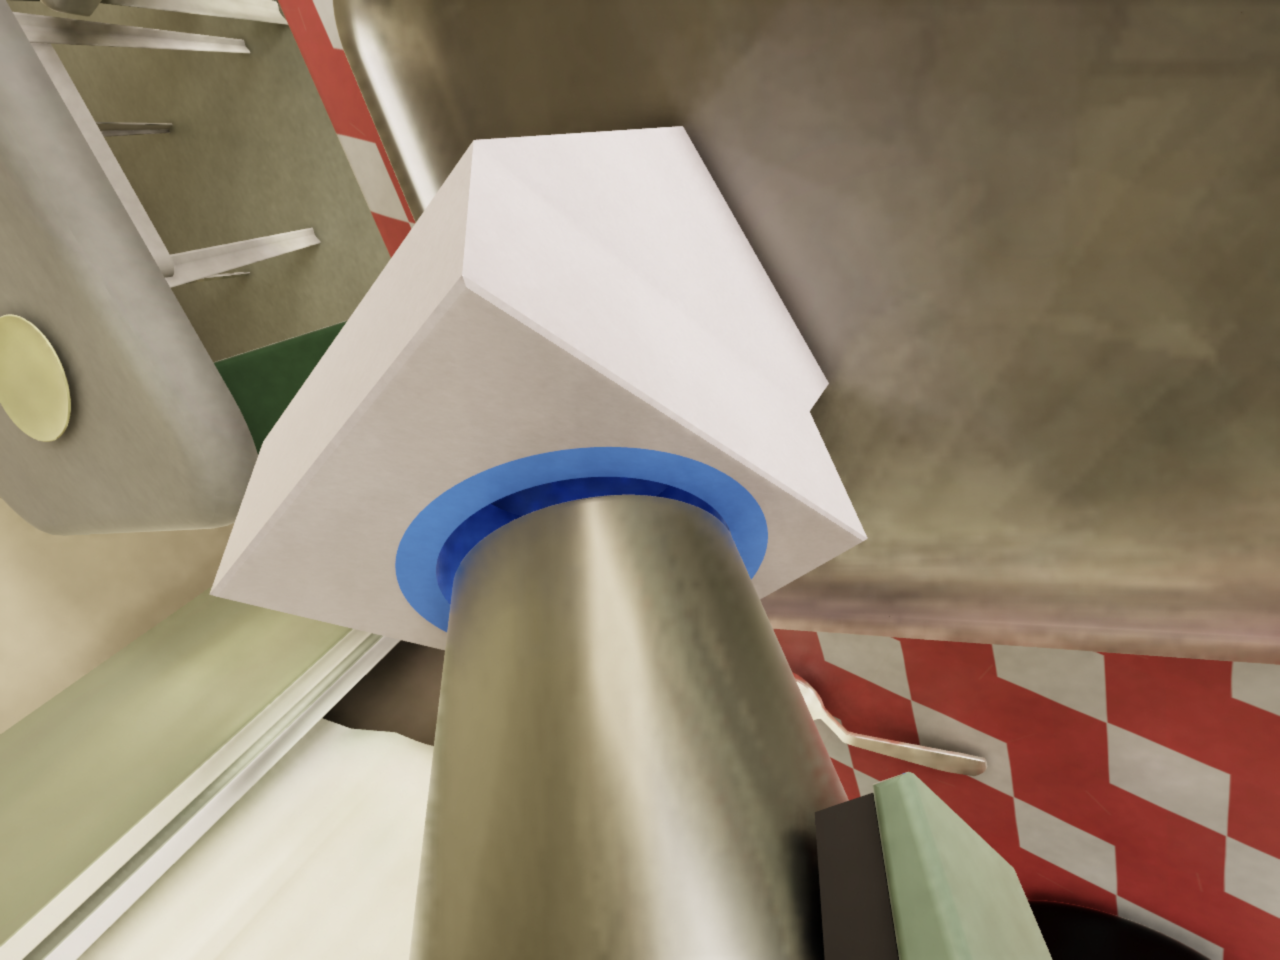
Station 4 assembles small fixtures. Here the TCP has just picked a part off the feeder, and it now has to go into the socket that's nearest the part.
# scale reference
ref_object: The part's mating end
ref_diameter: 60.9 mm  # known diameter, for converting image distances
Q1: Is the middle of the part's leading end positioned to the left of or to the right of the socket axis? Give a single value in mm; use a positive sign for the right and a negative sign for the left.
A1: 1.7
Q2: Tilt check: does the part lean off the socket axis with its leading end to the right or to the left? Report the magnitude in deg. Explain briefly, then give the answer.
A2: Leading end at [598, 578]
50 mm back along its center line: [645, 879]
If it were straight, that would be at [631, 880]
The difference has a component of 13.9 px to the right
At about 6.99 px/mm, that's 13.9 / 6.99 = 2.0 mm
Its back end leans asin(2.0 / 50) = 2° that way, so its leading end points to the left
So: Left, 2°
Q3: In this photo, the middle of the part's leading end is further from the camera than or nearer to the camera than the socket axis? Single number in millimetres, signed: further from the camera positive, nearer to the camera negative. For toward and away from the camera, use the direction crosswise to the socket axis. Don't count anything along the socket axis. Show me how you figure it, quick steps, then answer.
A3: Leading end at [598, 578], socket at [589, 572]
Gap along the axis ≈ 7.8 mm
Pushed straight in, it lands at [594, 545]
Its miss has a component of 26.8 px nearer to the camera
Scale that way ≈ 2.65 px/mm
Offset = 26.8 / 2.65 = 10.1 mm
So: -10.1
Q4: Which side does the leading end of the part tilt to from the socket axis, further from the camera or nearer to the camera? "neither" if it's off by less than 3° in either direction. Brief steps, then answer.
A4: Leading end at [598, 578]
50 mm back along its center line: [645, 879]
If it were straight, that would be at [631, 880]
The difference has a component of 2.2 px further from the camera
At about 1.07 px/mm, that's 2.2 / 1.07 = 2.1 mm
Its back end leans asin(2.1 / 50) = 2° that way, so its leading end points nearer to the camera
So: neither
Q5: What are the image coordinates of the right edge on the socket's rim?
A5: [731, 556]
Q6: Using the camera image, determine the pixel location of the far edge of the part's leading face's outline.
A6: [603, 636]
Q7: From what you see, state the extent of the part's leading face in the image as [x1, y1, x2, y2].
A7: [452, 492, 734, 640]
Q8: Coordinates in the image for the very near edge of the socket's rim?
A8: [578, 478]
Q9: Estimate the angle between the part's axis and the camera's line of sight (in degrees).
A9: 61°
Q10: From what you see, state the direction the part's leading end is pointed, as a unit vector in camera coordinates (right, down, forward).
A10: [-0.18, -0.78, 0.60]
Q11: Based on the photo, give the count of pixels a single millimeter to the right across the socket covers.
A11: 4.7
